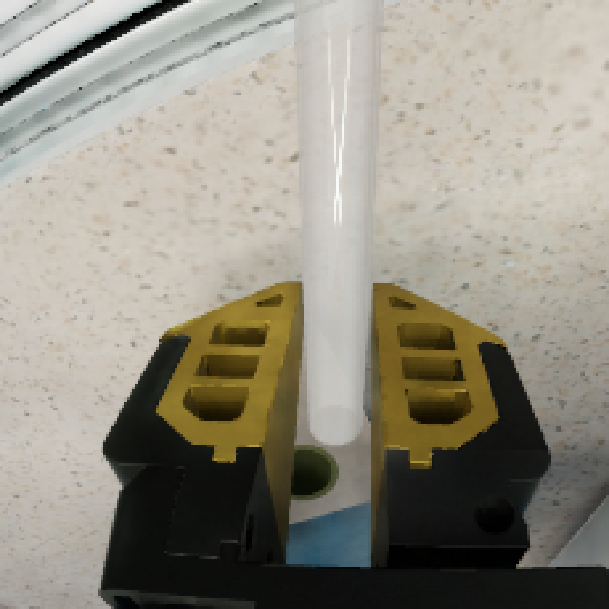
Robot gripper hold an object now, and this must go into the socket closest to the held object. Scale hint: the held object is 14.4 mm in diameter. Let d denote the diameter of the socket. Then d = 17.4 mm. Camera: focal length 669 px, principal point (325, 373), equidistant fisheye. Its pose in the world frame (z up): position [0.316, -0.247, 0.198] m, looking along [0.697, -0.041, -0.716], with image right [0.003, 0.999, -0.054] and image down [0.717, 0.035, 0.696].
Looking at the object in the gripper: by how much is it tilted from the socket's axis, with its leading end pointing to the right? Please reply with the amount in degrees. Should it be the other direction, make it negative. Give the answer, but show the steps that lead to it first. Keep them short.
Leading end at (335, 424)
50 mm back along its center line: (336, 289)
If it were straight, that would be at (336, 275)
The difference has a component of 0.7 px to the left
At about 4.53 px/mm, that's 0.7 / 4.53 = 0.2 mm
Its tail end leans asin(0.2 / 50) = 0° that way
=> 0
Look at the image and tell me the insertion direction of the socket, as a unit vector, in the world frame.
[1.00, 0.00, 0.00]
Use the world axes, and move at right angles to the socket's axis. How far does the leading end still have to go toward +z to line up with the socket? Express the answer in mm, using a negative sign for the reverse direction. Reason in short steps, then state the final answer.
Move to the right ≈ -9.4 mm, along [0.00, 1.00, -0.07]
Move further from the camera ≈ 0.3 mm, along [0.00, -0.07, -1.00]
z: -9.4 × -0.07 + 0.3 × -1.0 = 0.4 mm
=> +0.4
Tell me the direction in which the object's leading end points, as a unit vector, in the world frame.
[1.00, 0.00, -0.09]
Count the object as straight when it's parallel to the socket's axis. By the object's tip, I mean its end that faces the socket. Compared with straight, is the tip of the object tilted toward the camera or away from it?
The tip is tilted 5° away from the camera.
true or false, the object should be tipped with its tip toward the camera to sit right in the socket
true
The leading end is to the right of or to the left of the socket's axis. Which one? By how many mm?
Right, 9.4 mm
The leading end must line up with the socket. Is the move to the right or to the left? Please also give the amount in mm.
Left, 9.4 mm
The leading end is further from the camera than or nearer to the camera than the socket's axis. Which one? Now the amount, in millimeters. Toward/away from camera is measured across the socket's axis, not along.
Nearer, 0.3 mm
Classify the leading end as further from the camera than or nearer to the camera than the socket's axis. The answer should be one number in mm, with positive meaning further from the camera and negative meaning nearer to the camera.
-0.3
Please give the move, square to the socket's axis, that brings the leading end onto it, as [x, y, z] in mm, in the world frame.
[0.0, -9.4, 0.4]
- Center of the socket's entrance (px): (303, 472)
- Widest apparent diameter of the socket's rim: 58 px
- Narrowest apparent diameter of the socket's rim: 46 px
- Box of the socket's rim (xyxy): [274, 449, 332, 495]
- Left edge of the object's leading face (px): (308, 425)
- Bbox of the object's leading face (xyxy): [308, 403, 361, 446]
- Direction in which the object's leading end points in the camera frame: [0.00, 0.65, 0.76]
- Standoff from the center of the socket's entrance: 21.6 mm
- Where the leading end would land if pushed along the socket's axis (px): (334, 472)
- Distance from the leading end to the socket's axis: 9.4 mm
